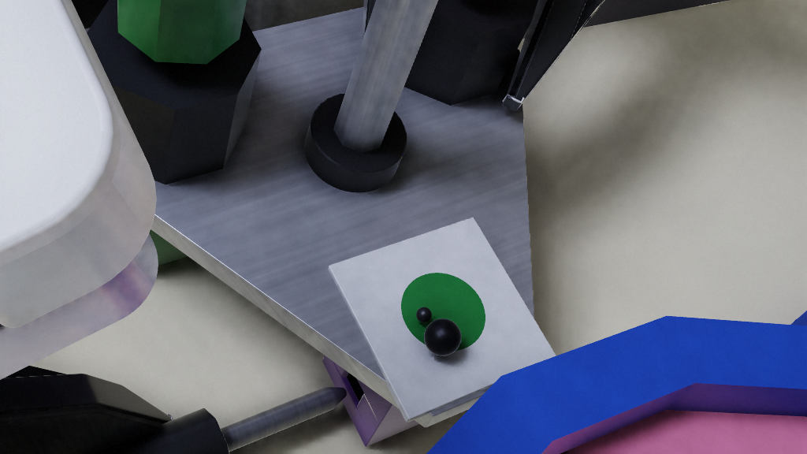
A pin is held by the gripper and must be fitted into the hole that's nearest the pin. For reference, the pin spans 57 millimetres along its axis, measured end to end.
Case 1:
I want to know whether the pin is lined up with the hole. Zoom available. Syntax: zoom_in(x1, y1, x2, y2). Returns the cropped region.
zoom_in(230, 274, 410, 454)
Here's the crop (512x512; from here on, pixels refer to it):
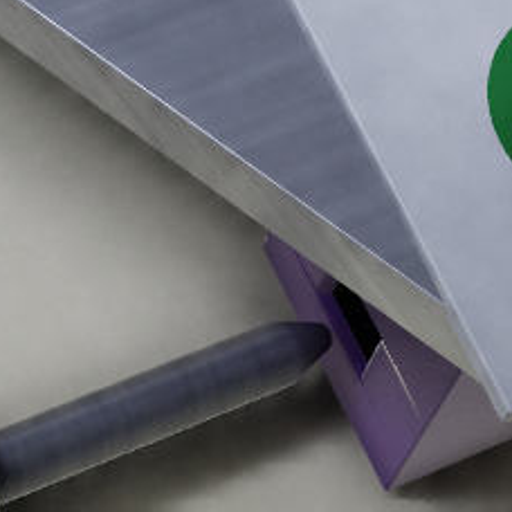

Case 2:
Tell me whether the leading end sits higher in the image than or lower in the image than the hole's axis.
lower

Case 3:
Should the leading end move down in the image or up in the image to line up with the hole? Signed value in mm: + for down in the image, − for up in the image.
-1

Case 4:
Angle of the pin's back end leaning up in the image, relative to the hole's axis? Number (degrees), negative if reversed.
-1

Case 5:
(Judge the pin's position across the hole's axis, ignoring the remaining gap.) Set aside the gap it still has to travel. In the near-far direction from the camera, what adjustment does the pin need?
Move it nearer the camera.

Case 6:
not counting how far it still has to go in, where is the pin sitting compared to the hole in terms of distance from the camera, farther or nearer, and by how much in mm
farther, 2 mm
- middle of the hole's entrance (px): [351, 315]
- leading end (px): [328, 333]
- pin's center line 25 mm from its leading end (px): [21, 458]
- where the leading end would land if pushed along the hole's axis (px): [346, 326]
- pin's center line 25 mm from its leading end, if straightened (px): [19, 453]
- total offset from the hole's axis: 2 mm
